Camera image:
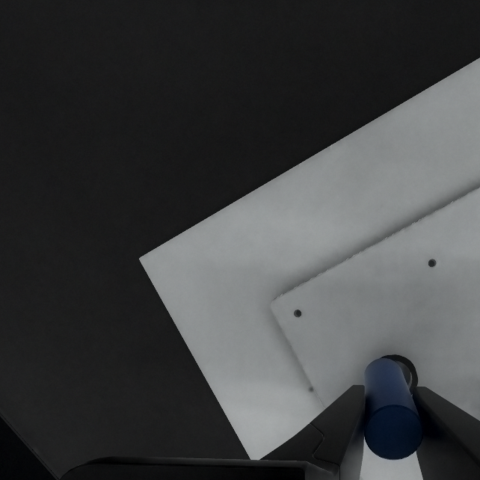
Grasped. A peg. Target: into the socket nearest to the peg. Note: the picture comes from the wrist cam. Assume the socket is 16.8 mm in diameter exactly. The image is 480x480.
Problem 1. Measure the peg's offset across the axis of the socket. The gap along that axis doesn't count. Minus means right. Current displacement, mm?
4.1 mm
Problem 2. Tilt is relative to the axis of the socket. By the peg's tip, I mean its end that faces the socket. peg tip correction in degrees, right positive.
3
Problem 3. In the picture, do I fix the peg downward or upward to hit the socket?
Fix it downward in the picture.
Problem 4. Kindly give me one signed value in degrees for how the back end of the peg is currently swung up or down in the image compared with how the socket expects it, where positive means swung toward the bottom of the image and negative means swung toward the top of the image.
+5°
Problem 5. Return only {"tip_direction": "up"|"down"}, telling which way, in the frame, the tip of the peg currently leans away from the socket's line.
{"tip_direction": "up"}
